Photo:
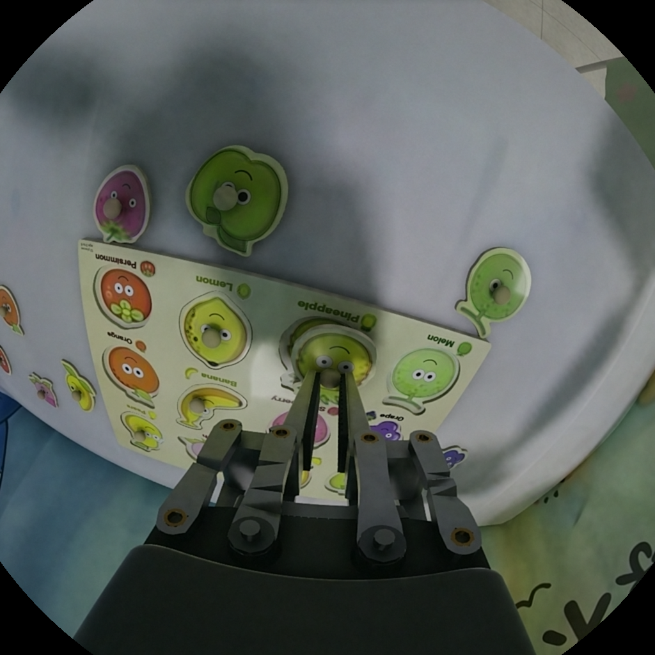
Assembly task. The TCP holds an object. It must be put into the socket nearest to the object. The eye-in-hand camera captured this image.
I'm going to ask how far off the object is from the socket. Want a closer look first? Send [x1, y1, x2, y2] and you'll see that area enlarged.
[230, 290, 400, 460]
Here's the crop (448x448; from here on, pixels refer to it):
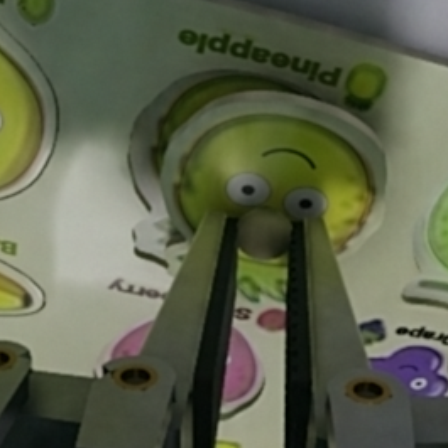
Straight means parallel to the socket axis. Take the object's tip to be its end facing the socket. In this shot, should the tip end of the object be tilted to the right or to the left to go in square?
It should be tilted to the left.
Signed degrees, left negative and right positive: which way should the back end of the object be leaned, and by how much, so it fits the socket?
+4°
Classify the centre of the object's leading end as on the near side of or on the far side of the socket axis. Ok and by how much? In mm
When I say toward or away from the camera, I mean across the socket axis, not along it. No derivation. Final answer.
2.1 mm to the near side
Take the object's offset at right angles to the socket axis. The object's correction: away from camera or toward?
Away from the camera.
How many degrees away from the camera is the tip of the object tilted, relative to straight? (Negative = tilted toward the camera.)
-6°
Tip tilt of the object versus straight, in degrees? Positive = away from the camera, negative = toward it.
-6°
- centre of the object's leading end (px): (268, 208)
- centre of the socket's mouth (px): (228, 190)
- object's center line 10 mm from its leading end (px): (265, 239)
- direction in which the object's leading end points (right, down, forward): [0.06, -0.55, 0.83]
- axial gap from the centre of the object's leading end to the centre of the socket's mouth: 9.8 mm
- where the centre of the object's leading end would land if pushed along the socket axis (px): (267, 183)
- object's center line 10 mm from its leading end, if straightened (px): (269, 235)
